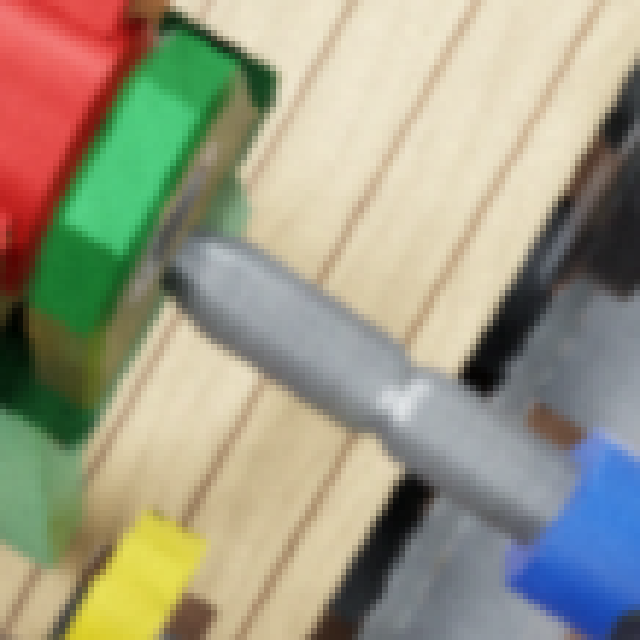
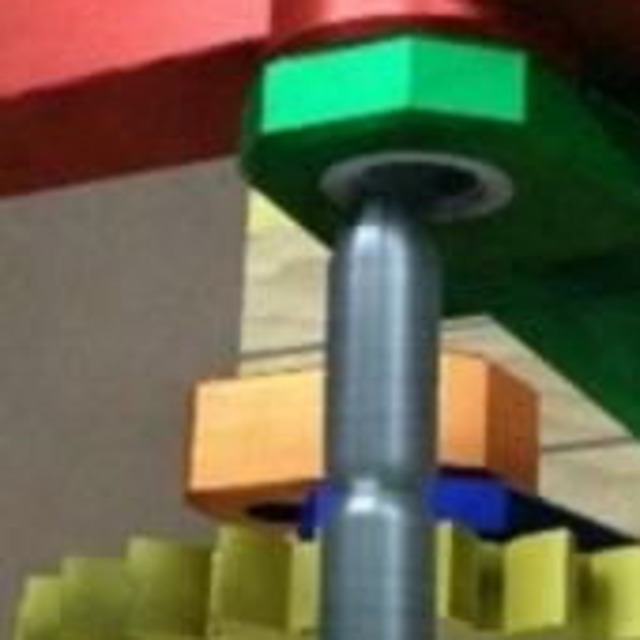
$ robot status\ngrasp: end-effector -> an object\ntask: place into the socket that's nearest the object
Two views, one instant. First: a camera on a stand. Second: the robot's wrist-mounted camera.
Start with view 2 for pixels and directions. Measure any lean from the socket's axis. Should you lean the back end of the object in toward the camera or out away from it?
toward
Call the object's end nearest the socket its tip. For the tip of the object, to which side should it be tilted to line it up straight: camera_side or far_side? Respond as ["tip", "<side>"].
["tip", "far_side"]
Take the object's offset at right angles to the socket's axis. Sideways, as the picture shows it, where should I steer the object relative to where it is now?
Further right
